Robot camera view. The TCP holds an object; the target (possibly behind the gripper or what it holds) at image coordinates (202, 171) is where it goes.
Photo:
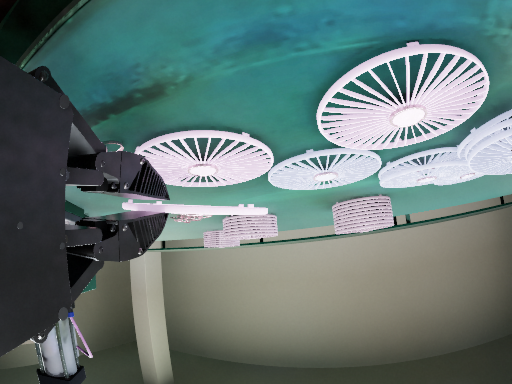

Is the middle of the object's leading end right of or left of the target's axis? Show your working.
Leading end at [195, 202], target at [202, 171]
Gap along the axis ≈ 30.6 mm
Pushed straight on, it lands at [195, 172]
Its miss has a component of 7.7 px left
Scale that way ≈ 0.99 px/mm
Offset = 7.7 / 0.99 = 7.8 mm
=> Left

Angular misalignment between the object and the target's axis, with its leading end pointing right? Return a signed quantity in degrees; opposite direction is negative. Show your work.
Leading end at [195, 202]
10 mm back along its center line: [195, 212]
If it were straight, that would be at [195, 212]
The difference has a component of 0.6 px left
At about 1.02 px/mm, that's 0.6 / 1.02 = 0.6 mm
Its back end leans asin(0.6 / 10) = 3° that way, so its leading end points right
=> 3

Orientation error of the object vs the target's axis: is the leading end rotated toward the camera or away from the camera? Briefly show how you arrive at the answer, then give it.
If it were straight, the object would be seen about 78° from end-on
It's seen about 90° from end-on
Its back end leans 90 - 78 = 12° away from the camera, so its leading end points toward the camera
=> Toward
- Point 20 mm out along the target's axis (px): [203, 191]
